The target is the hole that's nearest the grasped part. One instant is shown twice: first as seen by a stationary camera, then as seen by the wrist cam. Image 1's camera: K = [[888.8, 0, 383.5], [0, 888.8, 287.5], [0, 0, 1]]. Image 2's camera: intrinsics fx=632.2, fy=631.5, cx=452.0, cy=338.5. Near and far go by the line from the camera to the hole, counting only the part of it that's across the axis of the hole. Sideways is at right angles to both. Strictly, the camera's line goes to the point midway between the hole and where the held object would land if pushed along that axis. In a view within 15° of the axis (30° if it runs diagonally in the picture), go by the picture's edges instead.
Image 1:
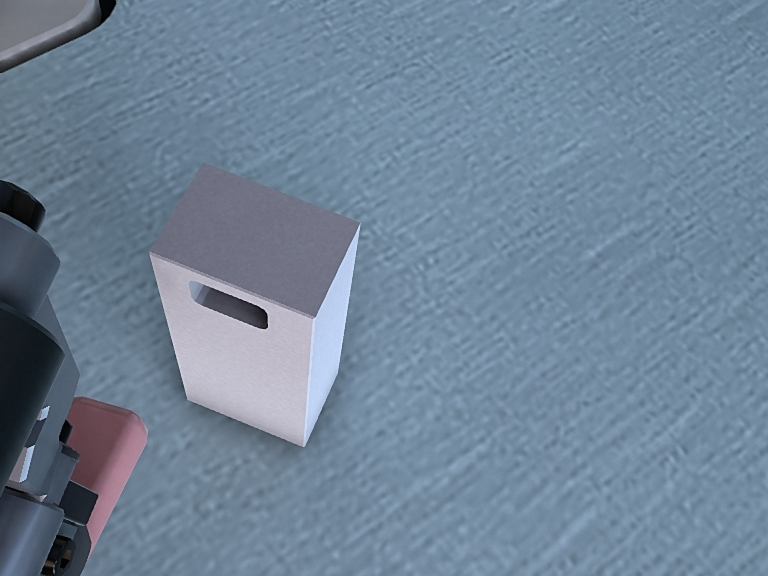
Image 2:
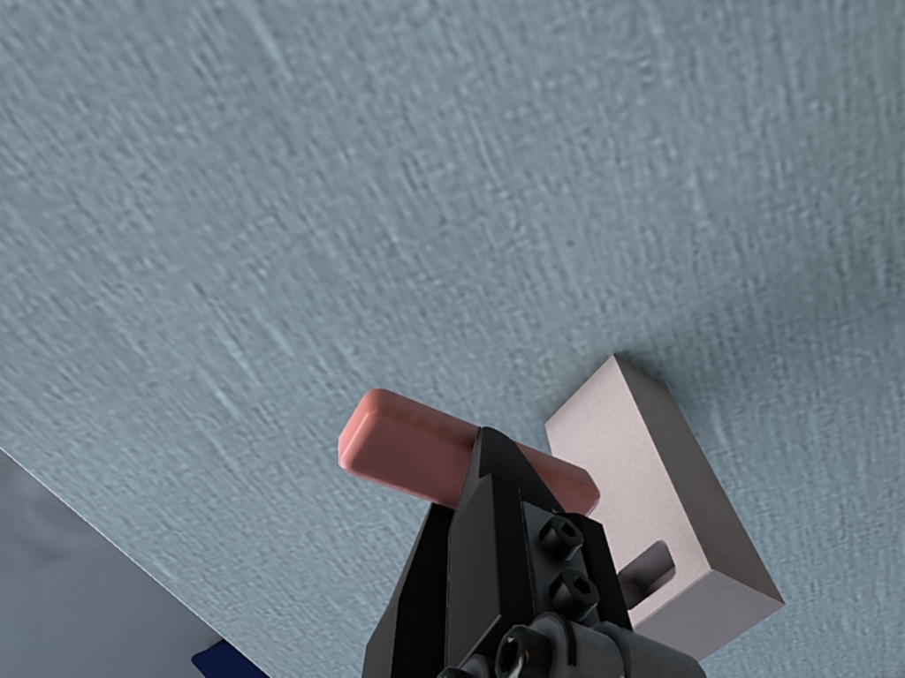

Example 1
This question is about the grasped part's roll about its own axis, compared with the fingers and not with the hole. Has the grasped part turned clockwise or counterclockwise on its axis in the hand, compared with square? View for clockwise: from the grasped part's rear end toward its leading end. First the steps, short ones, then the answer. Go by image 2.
Across its leading end, its midline runs from [560, 533] to [599, 484]
Square in the fingers, that would run from [560, 533] to [599, 485]
So it's rolled about 2° counterclockwise
So: Counterclockwise

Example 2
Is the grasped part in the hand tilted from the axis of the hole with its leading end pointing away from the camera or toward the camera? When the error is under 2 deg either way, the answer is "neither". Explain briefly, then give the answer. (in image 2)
Leading end at [579, 509]
50 mm back along its center line: [385, 437]
If it were straight, that would be at [392, 418]
The difference has a component of 1.8 px toward the camera
At about 1.59 px/mm, that's 1.8 / 1.59 = 1.1 mm
Its rear end leans asin(1.1 / 50) = 1° that way, so its leading end points away from the camera
So: neither

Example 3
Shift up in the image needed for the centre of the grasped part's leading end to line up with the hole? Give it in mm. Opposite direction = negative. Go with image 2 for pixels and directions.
-7.4

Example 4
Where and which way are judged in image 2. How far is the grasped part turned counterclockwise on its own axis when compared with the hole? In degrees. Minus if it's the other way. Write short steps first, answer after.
Across its leading end, its midline runs from [560, 533] to [599, 484]
Matched to the hole, that would run from [559, 529] to [601, 488]
So it's rolled about 9° counterclockwise
So: 9

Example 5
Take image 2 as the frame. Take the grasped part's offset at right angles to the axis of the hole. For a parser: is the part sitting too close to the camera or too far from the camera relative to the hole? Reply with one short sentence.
It is too close to the camera.

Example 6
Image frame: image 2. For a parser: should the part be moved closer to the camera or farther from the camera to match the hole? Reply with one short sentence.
It should be moved farther from the camera.

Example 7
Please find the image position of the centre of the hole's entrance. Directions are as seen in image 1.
[228, 305]

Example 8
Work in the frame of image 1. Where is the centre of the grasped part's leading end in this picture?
[113, 409]

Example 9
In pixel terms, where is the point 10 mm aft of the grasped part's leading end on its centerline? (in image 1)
[89, 454]

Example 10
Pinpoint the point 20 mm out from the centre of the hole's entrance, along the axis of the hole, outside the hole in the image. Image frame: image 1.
[186, 383]

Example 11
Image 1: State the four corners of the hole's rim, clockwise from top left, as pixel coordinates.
[187, 277], [267, 309], [268, 331], [192, 301]

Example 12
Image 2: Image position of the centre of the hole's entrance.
[644, 575]

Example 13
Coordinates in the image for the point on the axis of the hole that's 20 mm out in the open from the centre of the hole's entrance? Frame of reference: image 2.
[585, 547]

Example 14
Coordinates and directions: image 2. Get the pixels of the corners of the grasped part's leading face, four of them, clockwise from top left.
[591, 471], [607, 498], [567, 548], [554, 520]

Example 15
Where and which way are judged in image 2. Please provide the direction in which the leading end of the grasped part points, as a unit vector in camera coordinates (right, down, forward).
[0.84, 0.39, 0.37]

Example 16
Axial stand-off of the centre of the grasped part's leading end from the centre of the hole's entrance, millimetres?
31.3 mm

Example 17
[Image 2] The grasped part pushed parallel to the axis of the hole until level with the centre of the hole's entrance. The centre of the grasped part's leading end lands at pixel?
[676, 556]

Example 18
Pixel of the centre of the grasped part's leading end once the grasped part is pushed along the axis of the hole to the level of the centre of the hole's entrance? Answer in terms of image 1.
[184, 285]
